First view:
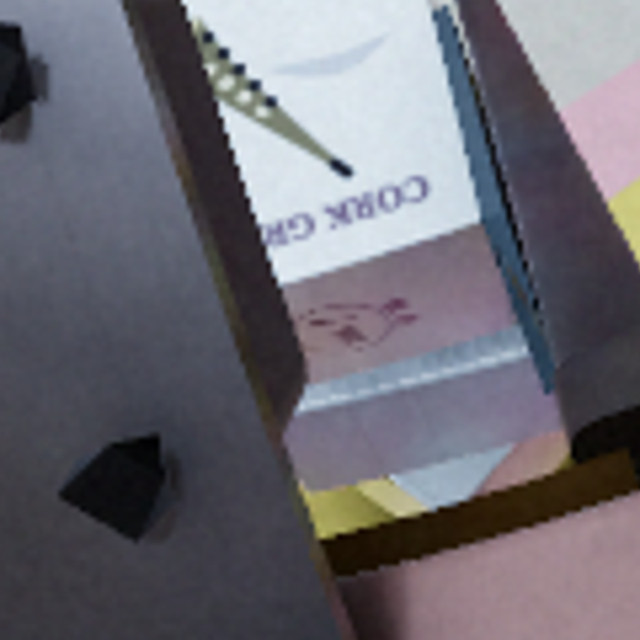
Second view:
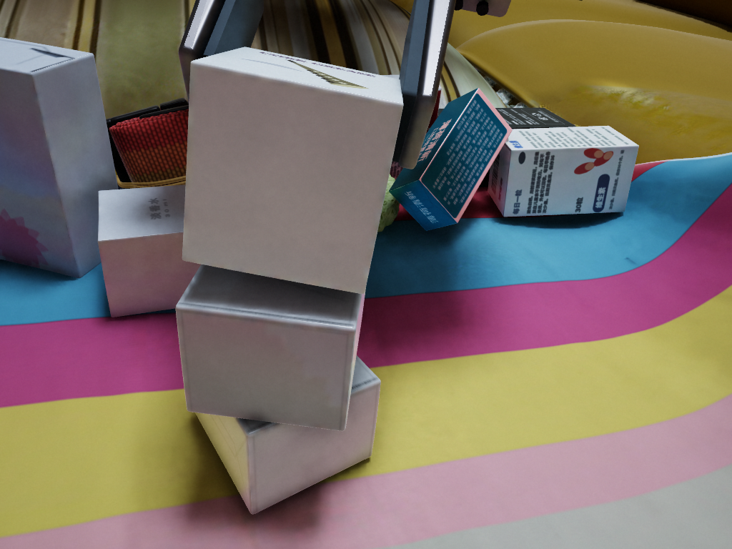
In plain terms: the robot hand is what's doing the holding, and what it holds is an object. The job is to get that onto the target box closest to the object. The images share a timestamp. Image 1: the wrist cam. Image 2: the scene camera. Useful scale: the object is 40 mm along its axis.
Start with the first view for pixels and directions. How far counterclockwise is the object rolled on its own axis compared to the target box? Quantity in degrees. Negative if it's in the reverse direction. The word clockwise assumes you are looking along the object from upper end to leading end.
0.8

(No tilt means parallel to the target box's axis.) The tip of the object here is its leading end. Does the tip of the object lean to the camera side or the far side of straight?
It leans to the far side, by 6.9°.

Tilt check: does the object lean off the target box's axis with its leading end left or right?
right
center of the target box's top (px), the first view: [369, 241]
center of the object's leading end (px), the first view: [359, 228]
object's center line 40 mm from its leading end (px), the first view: [268, 105]
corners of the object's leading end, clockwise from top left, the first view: [197, 144], [462, 57], [543, 316], [245, 405]
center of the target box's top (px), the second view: [286, 261]
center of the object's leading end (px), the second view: [288, 242]
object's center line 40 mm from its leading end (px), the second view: [311, 70]
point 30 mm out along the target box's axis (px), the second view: [287, 145]
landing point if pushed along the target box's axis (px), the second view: [288, 260]
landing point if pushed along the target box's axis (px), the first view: [366, 245]
